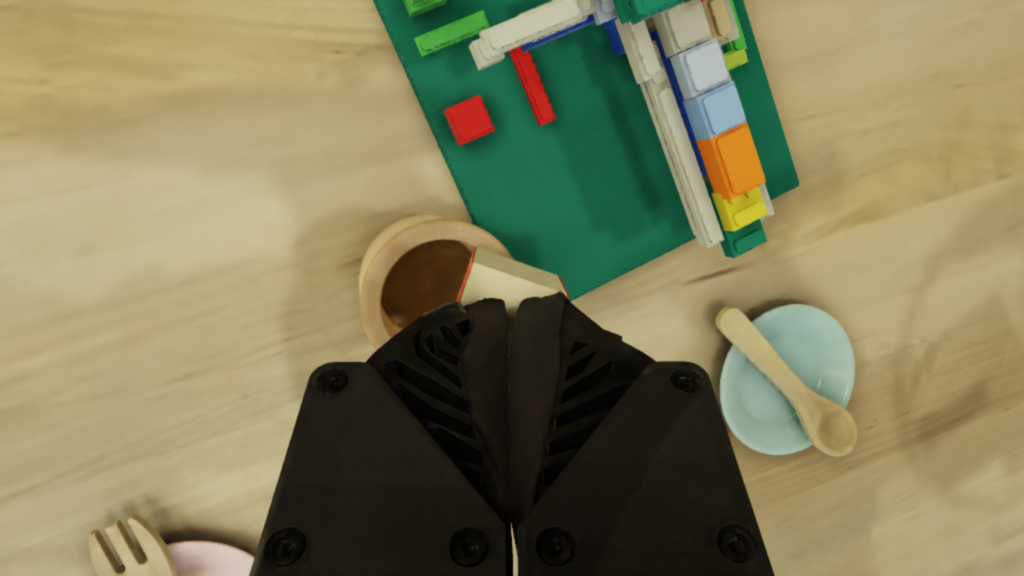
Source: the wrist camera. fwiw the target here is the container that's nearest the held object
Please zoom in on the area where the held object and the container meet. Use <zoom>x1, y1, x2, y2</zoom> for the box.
<zoom>280, 130, 700, 550</zoom>
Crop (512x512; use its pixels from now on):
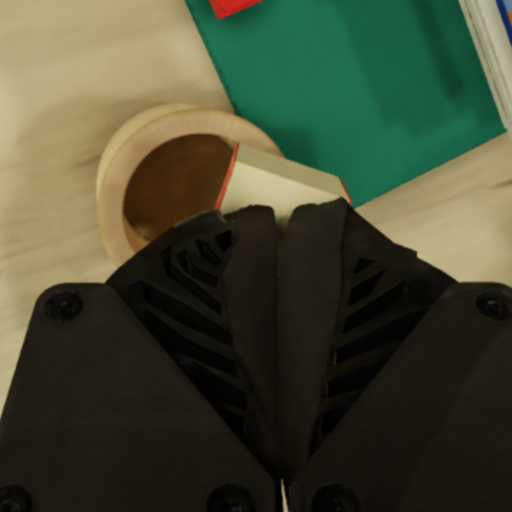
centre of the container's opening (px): (201, 210)
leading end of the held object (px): (272, 208)
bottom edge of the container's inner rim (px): (202, 284)
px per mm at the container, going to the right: 3.4
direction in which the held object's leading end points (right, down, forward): [-0.02, -0.21, 0.98]
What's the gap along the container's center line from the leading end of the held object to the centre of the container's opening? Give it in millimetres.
Unclear when looking along the axis: about 0 to 21 mm. A side view would settle it.
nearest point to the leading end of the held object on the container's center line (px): (207, 218)
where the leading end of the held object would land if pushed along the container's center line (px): (262, 201)
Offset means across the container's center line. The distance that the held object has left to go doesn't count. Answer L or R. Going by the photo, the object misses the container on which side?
R
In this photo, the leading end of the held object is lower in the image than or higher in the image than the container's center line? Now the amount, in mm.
1.9 mm higher
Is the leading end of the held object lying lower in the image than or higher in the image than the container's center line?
higher
